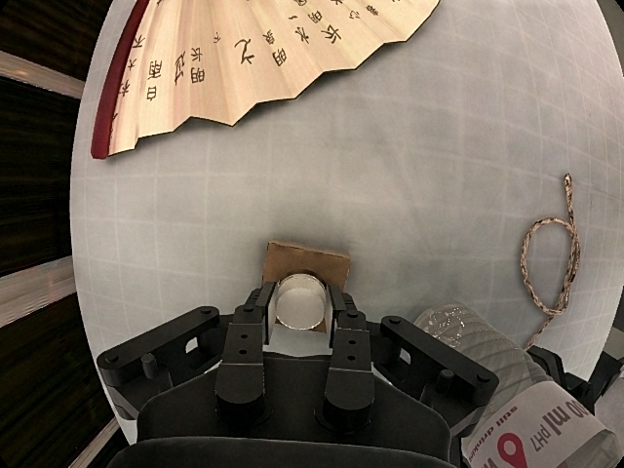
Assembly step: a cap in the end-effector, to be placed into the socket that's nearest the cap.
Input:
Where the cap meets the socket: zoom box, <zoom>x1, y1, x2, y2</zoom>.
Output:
<zoom>240, 260, 340, 360</zoom>
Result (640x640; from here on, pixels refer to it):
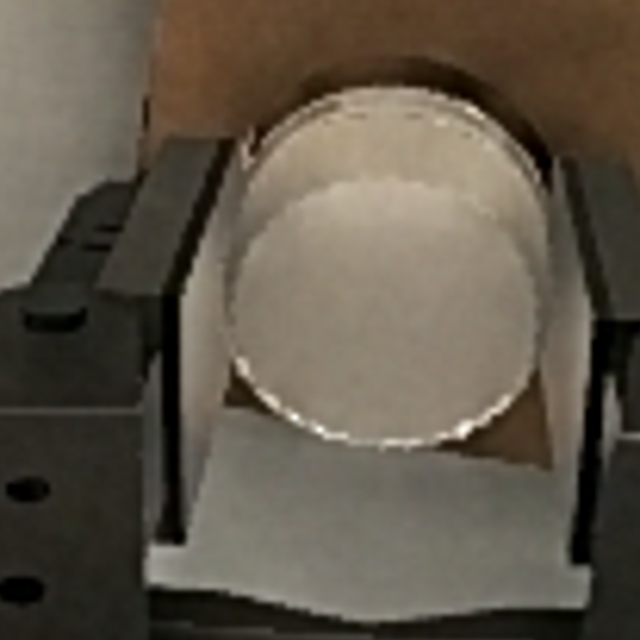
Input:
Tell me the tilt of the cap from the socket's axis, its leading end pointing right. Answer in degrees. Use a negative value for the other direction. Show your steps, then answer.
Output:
Leading end at (393, 239)
10 mm back along its center line: (390, 281)
If it were straight, that would be at (385, 279)
The difference has a component of 4.6 px right
At about 10.92 px/mm, that's 4.6 / 10.92 = 0.4 mm
Its back end leans asin(0.4 / 10) = 2° that way, so its leading end points left
Answer: -2
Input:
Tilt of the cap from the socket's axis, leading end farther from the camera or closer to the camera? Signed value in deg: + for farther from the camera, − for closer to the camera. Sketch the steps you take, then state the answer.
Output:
If it were straight, the cap would be seen about 22° from end-on
It's seen about 23° from end-on
Its back end leans 23 - 22 = 1° farther from the camera, so its leading end points closer to the camera
Answer: -1
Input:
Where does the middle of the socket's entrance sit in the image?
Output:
(397, 215)
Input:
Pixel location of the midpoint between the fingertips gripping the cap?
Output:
(392, 270)
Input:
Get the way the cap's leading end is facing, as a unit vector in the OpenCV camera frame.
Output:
[-0.01, -0.15, 0.99]
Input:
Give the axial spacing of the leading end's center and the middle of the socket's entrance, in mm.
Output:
10.9 mm
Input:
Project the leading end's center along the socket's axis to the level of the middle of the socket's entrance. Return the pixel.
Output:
(400, 200)
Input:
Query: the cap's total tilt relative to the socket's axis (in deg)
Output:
2 degrees
